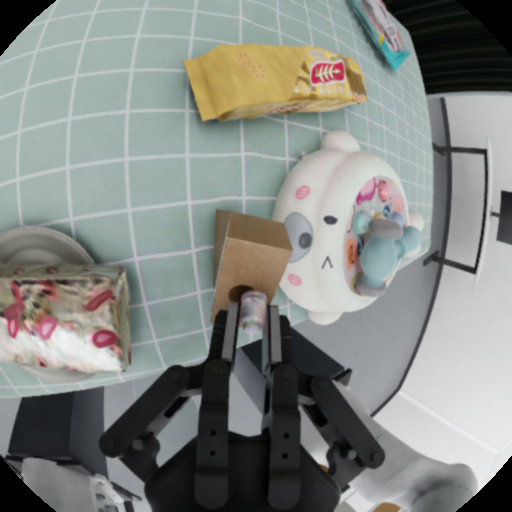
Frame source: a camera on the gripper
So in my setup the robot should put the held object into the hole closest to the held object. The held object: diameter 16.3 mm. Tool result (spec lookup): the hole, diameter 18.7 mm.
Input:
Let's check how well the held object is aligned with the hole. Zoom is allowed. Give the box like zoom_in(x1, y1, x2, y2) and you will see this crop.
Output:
zoom_in(210, 250, 310, 350)
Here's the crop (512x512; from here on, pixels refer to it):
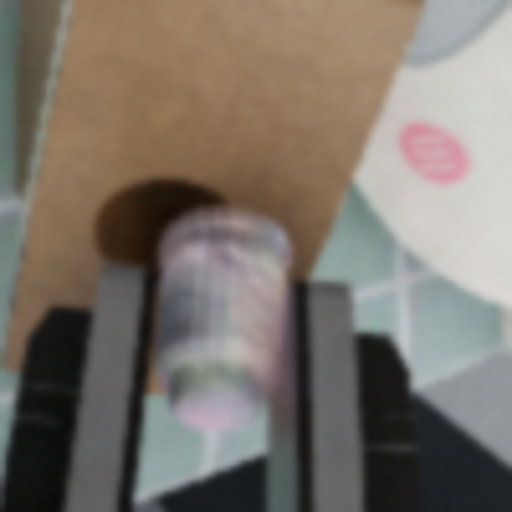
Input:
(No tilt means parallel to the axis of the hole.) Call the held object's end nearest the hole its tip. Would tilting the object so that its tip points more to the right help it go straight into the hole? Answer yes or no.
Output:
no
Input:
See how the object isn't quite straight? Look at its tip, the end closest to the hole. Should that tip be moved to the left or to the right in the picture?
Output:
Left
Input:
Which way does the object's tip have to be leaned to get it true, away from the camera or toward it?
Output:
Away
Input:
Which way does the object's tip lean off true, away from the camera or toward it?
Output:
Toward
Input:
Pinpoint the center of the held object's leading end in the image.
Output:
(224, 246)
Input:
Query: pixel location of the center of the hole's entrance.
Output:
(166, 233)
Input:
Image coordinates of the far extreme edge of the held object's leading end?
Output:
(224, 287)
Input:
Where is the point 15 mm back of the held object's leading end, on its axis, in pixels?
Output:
(219, 343)
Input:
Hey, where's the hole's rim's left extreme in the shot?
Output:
(93, 234)
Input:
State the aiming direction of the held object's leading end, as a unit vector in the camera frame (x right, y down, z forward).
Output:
[0.04, -0.62, 0.78]
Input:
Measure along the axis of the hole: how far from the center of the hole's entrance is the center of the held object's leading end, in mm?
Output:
3 mm
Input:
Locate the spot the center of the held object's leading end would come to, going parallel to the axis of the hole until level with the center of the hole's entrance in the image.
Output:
(224, 229)
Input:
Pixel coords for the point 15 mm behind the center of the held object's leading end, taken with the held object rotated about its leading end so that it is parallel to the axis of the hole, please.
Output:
(228, 337)
